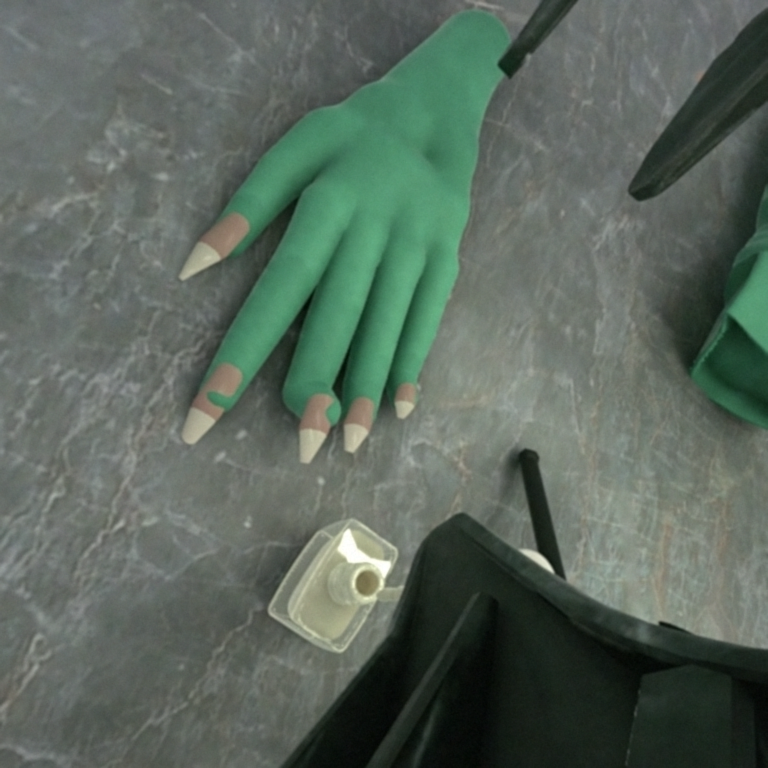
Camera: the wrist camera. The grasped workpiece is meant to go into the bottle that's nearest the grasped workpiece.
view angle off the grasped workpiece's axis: 30.0 deg
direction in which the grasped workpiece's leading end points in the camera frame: [-0.51, 0.29, 0.81]
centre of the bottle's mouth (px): (367, 582)
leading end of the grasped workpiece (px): (379, 594)

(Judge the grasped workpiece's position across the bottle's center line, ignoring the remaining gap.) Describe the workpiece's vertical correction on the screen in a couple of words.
Move it up
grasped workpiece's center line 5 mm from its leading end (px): (388, 594)
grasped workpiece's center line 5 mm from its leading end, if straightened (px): (387, 594)

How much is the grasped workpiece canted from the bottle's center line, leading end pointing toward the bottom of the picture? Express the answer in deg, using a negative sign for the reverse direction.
+1.0

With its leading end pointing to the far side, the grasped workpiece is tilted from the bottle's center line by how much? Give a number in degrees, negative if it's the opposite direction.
-4.1
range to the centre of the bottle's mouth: 18.1 cm
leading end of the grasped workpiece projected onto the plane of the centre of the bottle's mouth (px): (367, 594)
